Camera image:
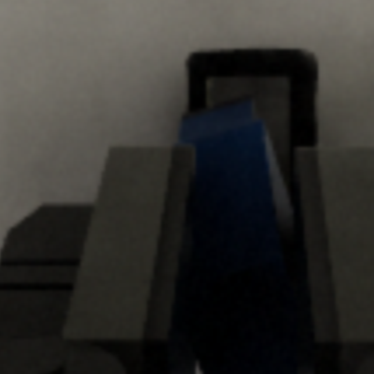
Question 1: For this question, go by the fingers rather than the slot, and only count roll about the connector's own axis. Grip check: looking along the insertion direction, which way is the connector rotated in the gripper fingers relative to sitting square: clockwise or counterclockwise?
Counterclockwise
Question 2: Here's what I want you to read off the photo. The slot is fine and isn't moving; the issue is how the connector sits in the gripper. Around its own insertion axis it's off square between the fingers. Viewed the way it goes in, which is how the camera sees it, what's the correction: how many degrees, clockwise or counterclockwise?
17 degrees clockwise
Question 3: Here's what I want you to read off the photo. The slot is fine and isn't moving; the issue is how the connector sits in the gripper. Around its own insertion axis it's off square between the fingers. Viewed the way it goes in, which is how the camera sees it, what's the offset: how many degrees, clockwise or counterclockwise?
17 degrees counterclockwise
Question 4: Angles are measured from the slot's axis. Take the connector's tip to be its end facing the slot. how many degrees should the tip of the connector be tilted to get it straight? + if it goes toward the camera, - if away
-2°
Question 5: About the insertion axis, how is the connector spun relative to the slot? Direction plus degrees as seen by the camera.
CCW 17°
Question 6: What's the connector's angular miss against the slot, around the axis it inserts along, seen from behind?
17 degrees counterclockwise
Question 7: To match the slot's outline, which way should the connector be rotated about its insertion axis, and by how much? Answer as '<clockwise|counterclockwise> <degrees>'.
clockwise 17
